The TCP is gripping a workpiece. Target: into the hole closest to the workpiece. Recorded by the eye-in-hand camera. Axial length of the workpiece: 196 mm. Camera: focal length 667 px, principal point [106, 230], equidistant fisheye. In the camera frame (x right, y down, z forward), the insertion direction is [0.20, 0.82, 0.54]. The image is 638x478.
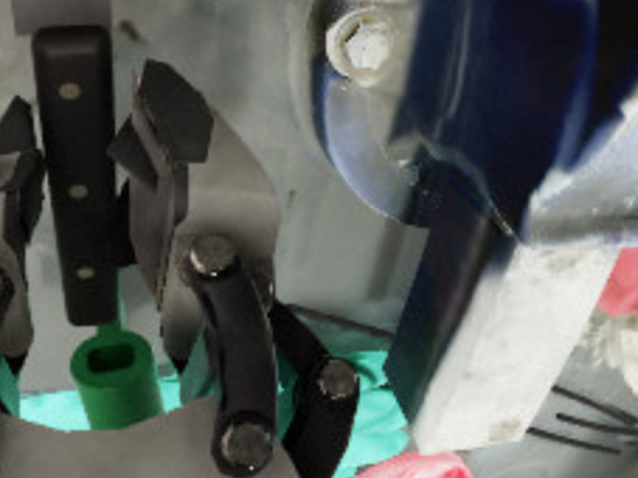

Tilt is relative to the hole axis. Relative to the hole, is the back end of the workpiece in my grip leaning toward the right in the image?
Yes
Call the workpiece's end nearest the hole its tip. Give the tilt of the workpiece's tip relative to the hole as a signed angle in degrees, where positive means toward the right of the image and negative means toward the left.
-6°
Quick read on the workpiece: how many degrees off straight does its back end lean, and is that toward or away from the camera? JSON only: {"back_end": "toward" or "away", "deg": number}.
{"back_end": "toward", "deg": 17}
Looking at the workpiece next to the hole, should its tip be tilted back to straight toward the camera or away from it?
Its tip should be tilted back toward the camera.
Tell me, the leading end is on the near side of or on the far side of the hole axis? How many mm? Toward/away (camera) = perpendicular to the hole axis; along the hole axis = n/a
Near side, 8.4 mm
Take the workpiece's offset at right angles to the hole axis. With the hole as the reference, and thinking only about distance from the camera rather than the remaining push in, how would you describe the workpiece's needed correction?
Further from the camera
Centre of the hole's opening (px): [110, 358]
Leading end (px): [93, 315]
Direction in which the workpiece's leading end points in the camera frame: [0.03, 0.66, 0.75]
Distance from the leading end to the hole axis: 8.6 mm
